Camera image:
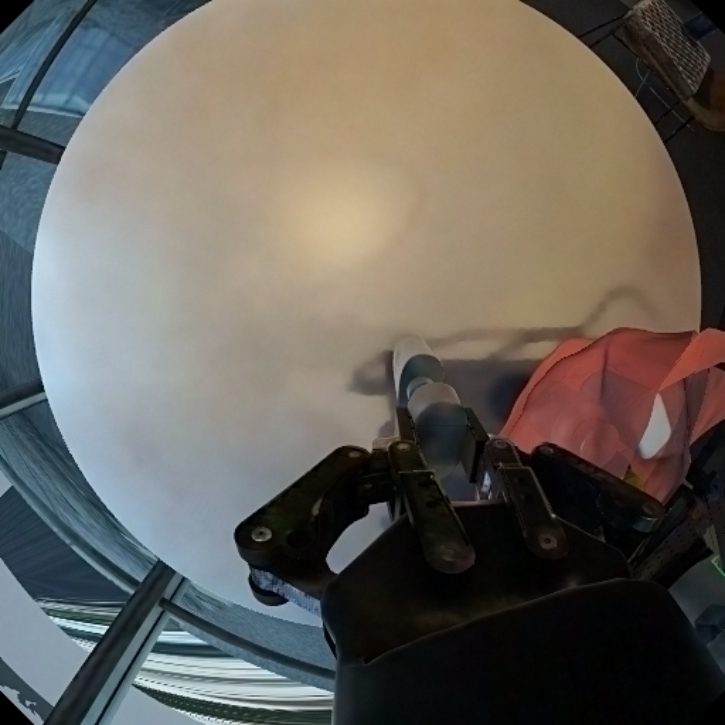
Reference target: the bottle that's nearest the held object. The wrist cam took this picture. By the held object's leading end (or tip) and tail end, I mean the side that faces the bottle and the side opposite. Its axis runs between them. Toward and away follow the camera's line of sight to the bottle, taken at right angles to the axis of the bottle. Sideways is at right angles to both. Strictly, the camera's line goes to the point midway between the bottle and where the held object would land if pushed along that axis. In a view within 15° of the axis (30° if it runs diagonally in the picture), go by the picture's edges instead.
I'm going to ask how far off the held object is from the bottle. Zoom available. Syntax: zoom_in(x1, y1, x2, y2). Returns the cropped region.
zoom_in(380, 340, 530, 490)
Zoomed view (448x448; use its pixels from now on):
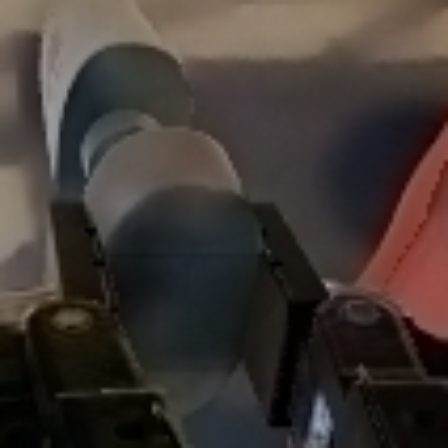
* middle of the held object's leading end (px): (154, 246)
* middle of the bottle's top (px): (133, 173)
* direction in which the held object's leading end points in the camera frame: [0.02, -0.36, 0.93]
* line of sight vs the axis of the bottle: 20 degrees
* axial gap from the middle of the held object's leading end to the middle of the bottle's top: 22.4 mm
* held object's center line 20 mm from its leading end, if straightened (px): (170, 295)
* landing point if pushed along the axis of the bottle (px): (139, 201)
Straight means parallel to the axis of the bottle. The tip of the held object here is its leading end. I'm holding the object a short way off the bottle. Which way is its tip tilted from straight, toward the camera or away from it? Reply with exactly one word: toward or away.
toward
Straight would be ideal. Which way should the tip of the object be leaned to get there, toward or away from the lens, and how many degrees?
Away from the lens, 9°
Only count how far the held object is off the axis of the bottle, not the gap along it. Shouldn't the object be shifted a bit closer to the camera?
Yes
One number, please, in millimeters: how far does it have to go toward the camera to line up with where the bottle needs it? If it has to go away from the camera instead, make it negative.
+5.9 mm
